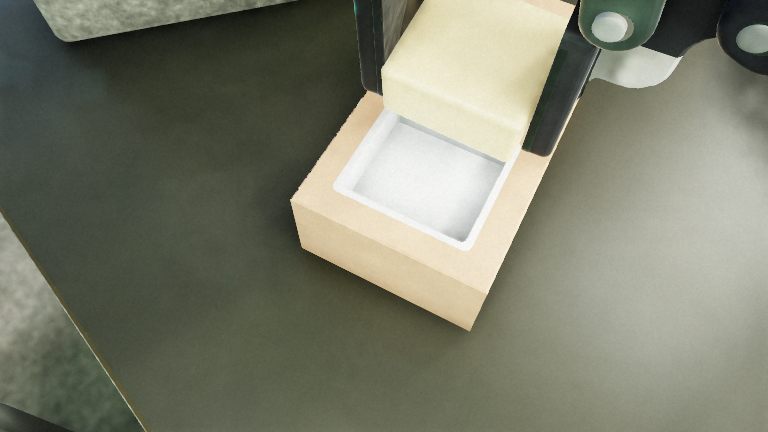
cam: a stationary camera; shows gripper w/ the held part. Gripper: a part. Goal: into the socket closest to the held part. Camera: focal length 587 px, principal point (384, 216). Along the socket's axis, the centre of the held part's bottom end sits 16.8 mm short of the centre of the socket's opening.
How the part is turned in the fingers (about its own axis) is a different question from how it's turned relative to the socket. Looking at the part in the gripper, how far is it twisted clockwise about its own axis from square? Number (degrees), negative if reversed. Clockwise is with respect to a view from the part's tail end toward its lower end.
2
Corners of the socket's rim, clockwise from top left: (398, 98), (513, 147), (464, 244), (340, 186)
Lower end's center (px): (471, 86)
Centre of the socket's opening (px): (429, 166)
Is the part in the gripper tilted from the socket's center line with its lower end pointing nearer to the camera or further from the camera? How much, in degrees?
9 deg further
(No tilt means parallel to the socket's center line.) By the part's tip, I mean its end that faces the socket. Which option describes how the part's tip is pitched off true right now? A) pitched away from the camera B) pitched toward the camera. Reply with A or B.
A
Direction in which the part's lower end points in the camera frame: [0.04, 0.35, 0.94]
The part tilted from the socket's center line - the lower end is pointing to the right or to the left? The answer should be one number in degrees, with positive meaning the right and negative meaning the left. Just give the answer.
1
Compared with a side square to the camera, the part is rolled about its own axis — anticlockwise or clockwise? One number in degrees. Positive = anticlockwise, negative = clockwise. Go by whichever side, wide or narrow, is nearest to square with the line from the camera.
-16
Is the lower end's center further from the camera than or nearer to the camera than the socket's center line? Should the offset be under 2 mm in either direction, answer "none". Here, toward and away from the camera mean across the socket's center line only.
Further
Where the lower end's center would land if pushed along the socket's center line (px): (462, 130)
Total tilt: 9 deg
